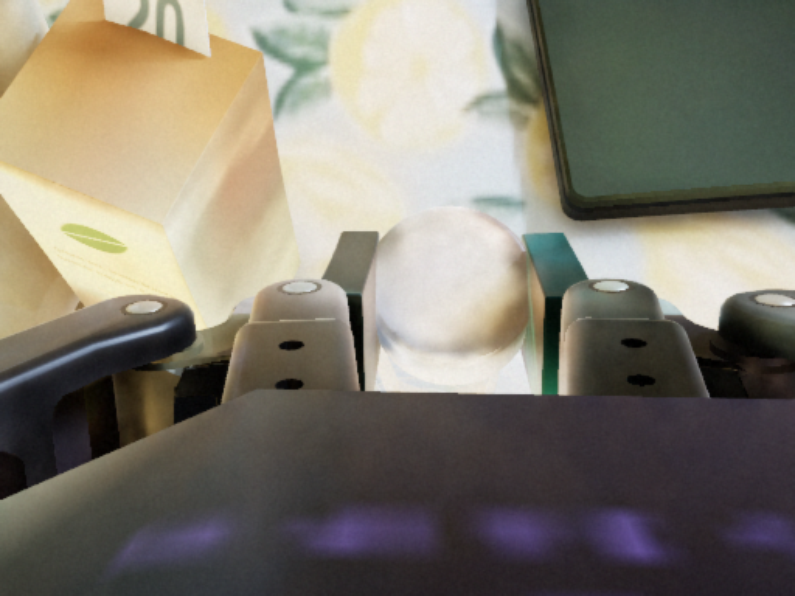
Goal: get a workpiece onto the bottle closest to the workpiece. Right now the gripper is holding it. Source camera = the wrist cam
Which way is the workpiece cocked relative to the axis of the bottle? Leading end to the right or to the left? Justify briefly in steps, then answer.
Leading end at (450, 310)
10 mm back along its center line: (451, 289)
If it were straight, that would be at (454, 286)
The difference has a component of 2.6 px to the left
At about 5.98 px/mm, that's 2.6 / 5.98 = 0.4 mm
Its upper end leans asin(0.4 / 10) = 2° that way, so its leading end points to the right
So: right
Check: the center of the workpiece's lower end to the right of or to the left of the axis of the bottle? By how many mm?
right, 1.2 mm
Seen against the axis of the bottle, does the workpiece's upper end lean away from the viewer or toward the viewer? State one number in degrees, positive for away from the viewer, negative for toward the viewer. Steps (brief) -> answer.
Leading end at (450, 310)
10 mm back along its center line: (451, 289)
If it were straight, that would be at (454, 286)
The difference has a component of 4.2 px toward the viewer
At about 5.37 px/mm, that's 4.2 / 5.37 = 0.8 mm
Its upper end leans asin(0.8 / 10) = 5° that way, so its leading end points away from the viewer
So: -5
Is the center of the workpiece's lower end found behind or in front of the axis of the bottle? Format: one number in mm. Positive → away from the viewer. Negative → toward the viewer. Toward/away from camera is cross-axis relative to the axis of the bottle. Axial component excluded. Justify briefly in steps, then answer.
Leading end at (450, 310), bottle at (438, 342)
Gap along the axis ≈ 3.2 mm
Pushed straight on, it lands at (449, 317)
Its miss has a component of 26.1 px away from the viewer
Scale that way ≈ 5.12 px/mm
Offset = 26.1 / 5.12 = 5.1 mm
So: 5.1
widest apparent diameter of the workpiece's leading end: 159 px
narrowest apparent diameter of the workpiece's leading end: 148 px
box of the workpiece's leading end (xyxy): [370, 238, 530, 387]
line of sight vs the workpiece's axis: 20 degrees
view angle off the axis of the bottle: 22 degrees
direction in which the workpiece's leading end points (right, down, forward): [0.04, 0.36, 0.93]
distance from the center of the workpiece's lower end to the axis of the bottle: 5.2 mm
